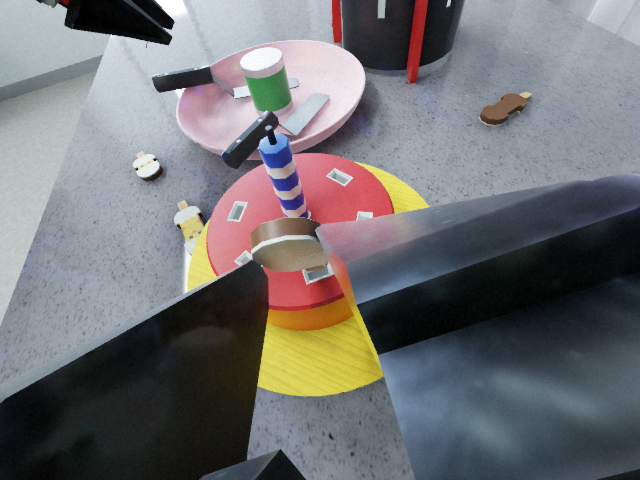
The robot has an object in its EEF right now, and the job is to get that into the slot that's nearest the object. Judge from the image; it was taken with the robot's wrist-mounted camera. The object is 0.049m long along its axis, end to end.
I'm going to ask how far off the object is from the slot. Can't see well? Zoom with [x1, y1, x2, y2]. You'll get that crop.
[260, 220, 360, 320]
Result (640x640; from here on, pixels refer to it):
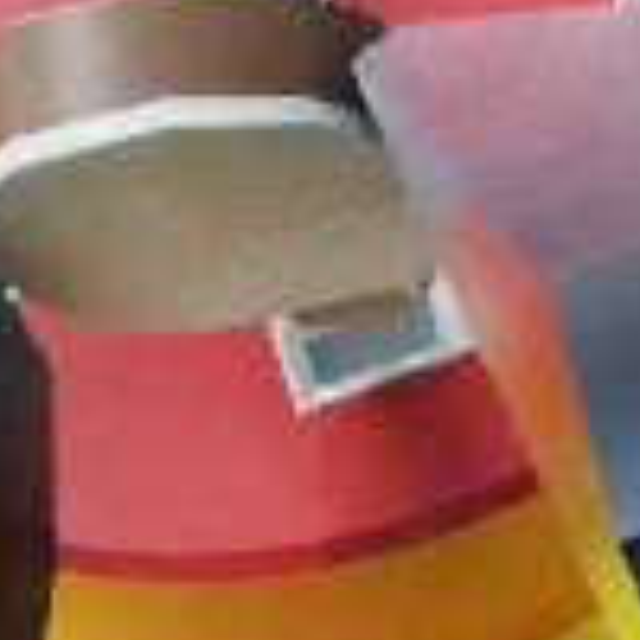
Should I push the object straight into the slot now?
Not yet. Swing the object's rear end 12.3° right and 9.1° to the far side, pivoting on its leading end. Turn it 11.9° counterclockwise, as seen from its rear end. Move the object 0.5 mm left and 0.6 mm to the near side. Then slide it straight in.
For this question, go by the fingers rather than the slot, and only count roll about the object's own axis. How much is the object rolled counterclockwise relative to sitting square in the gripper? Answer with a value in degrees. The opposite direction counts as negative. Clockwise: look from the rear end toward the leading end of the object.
-9.7
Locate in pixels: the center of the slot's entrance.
(371, 334)
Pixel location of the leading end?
(371, 309)
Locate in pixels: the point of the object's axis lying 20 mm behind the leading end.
(279, 235)
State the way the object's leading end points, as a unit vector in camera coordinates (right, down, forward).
[0.28, 0.33, 0.90]
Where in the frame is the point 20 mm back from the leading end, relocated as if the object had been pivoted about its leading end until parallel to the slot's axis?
(331, 171)
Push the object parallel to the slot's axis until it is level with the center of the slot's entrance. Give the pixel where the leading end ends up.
(376, 325)
